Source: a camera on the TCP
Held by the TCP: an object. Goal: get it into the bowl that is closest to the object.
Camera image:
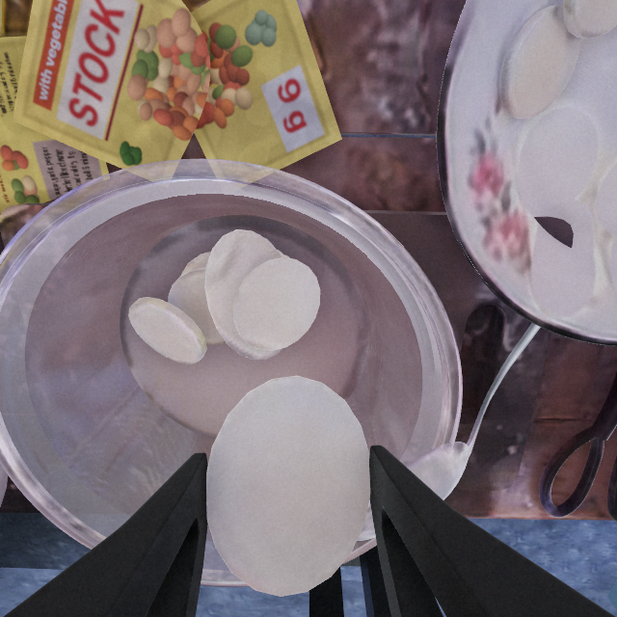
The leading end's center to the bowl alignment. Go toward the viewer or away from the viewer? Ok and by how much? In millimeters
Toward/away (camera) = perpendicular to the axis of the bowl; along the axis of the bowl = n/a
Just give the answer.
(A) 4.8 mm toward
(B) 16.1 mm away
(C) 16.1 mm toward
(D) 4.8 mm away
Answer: B

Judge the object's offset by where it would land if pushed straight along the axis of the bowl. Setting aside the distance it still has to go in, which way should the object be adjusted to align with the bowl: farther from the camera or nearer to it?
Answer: Farther

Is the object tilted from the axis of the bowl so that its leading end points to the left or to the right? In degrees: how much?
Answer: Left, 1 degree

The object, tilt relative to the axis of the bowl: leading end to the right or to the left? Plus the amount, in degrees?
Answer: Left, 1 degree

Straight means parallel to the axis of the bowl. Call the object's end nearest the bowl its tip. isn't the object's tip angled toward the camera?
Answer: no

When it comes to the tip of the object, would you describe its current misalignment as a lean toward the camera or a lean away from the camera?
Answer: Away
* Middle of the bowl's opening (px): (219, 416)
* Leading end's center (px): (289, 478)
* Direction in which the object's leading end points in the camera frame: [-0.12, 0.09, 0.99]
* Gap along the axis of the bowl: 41.9 mm
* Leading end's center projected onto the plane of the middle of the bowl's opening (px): (294, 392)
